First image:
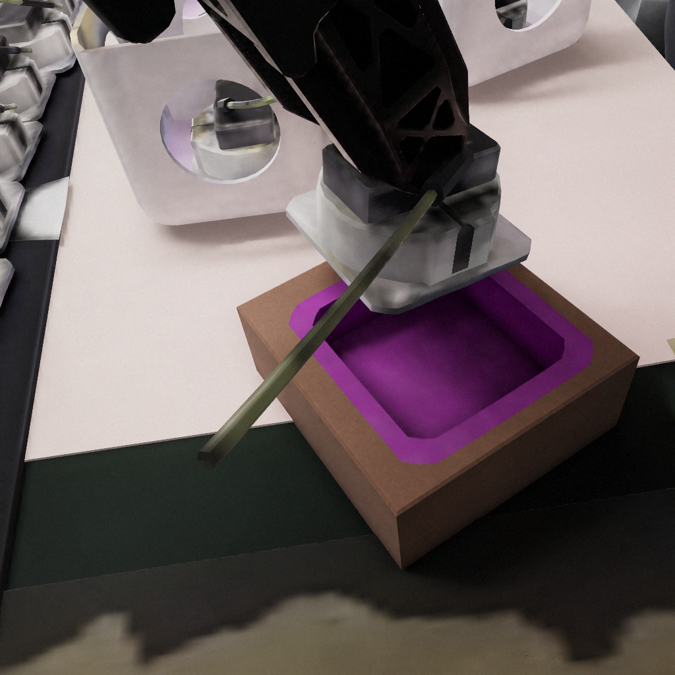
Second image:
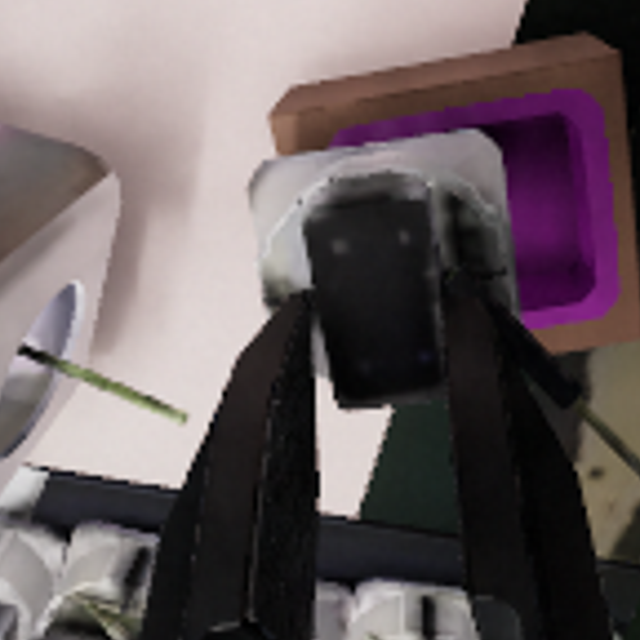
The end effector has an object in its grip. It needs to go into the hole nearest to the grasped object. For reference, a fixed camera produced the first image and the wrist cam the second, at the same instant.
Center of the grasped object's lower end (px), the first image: (404, 234)
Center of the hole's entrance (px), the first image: (434, 332)
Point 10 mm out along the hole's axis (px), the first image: (433, 306)
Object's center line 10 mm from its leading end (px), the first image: (407, 202)
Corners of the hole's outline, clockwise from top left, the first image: (303, 316), (446, 240), (577, 349), (418, 450)
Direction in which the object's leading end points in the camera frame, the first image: [0.00, 0.69, 0.72]
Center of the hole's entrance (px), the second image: (478, 227)
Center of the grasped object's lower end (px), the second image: (388, 254)
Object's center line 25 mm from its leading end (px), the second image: (381, 305)
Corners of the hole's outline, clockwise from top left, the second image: (345, 148), (579, 108), (599, 300), (387, 334)
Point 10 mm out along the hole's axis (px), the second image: (482, 247)
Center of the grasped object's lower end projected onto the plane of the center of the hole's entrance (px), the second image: (390, 220)
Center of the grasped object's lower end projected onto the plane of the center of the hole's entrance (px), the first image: (406, 281)
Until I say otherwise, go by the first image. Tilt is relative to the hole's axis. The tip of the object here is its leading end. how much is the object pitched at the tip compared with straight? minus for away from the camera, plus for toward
+3.6°
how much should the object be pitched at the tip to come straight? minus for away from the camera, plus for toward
-3.6°
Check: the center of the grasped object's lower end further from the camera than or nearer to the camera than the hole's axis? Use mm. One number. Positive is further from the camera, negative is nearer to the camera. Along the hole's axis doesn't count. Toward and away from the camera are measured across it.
19.3
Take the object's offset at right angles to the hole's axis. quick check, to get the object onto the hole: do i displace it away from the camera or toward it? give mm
toward the camera, 19.3 mm
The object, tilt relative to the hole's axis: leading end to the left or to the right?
Left
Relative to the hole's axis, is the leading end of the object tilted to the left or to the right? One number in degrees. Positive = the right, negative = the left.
-6.0
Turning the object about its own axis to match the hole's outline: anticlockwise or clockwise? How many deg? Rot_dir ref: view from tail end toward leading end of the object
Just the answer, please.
1.8° anticlockwise
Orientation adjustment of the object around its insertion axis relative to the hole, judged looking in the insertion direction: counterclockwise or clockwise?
counterclockwise
